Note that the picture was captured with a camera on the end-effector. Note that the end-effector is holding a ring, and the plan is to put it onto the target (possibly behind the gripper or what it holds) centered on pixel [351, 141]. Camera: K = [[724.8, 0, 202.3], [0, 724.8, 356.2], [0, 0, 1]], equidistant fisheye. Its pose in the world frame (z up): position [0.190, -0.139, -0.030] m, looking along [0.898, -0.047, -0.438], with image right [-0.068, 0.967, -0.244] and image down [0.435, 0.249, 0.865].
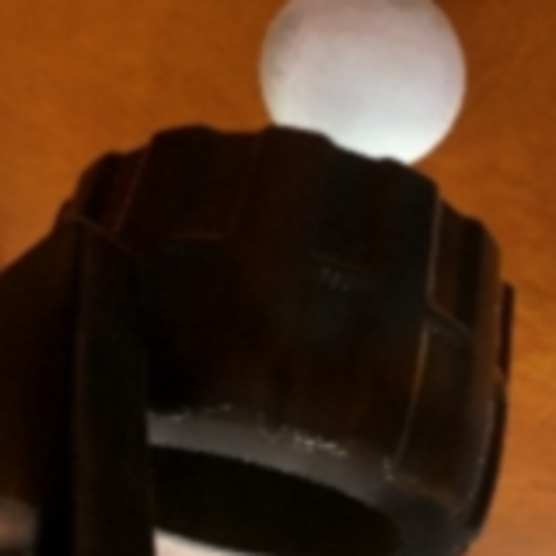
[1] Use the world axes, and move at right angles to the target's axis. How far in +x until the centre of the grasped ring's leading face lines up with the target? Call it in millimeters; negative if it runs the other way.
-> 4.2

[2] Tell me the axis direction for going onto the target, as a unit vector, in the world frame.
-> [0.00, 0.00, -1.00]

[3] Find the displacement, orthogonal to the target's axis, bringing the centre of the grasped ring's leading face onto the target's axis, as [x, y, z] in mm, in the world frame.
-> [4.2, 6.3, 0.0]

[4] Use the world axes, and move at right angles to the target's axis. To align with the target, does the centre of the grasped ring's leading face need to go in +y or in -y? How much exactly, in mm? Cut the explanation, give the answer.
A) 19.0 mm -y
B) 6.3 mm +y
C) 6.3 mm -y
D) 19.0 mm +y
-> B

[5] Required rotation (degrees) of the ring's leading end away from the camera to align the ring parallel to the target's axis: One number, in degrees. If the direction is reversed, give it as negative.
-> 0

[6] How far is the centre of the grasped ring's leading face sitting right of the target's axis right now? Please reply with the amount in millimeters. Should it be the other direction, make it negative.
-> -5.9

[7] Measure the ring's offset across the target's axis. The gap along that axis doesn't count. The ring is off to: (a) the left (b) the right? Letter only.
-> a

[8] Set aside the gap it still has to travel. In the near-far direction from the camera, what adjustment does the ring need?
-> Move it farther from the camera.

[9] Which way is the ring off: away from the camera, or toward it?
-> toward
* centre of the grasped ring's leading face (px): (280, 287)
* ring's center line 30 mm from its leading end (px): (230, 500)
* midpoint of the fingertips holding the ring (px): (228, 391)
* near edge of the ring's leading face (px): (306, 122)
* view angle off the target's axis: 45 degrees
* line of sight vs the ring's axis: 57 degrees
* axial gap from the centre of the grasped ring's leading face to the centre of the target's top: 34.3 mm
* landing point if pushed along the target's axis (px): (319, 114)
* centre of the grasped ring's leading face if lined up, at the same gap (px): (319, 314)
